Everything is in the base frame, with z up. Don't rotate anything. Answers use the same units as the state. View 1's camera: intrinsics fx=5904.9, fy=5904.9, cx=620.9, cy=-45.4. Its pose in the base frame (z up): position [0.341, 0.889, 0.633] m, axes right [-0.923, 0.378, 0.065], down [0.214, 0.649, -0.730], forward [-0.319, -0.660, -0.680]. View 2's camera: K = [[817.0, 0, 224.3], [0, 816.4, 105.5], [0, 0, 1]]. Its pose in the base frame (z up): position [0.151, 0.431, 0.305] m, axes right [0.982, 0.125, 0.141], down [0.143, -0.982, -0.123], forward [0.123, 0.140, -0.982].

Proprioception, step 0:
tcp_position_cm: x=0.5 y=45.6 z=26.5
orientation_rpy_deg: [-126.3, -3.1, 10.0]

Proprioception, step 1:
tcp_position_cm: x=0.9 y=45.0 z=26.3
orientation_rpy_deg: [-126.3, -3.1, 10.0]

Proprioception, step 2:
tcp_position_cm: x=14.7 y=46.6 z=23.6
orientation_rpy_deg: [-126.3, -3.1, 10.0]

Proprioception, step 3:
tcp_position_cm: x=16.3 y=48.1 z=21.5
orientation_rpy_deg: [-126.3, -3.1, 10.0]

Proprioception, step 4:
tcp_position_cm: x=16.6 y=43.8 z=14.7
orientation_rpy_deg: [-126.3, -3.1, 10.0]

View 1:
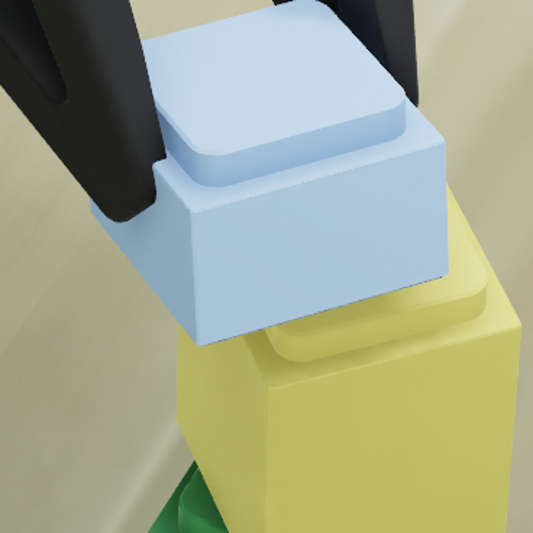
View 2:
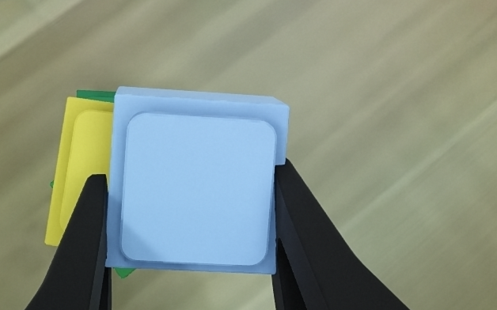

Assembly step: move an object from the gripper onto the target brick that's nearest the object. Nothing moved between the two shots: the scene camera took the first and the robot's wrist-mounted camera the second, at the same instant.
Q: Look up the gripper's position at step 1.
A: x=0.9 y=45.0 z=26.3
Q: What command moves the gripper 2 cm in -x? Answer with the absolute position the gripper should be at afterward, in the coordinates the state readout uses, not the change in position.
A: x=14.6 y=43.8 z=14.7
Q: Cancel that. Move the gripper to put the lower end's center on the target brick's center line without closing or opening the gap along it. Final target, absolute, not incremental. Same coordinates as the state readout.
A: x=15.4 y=43.5 z=14.7
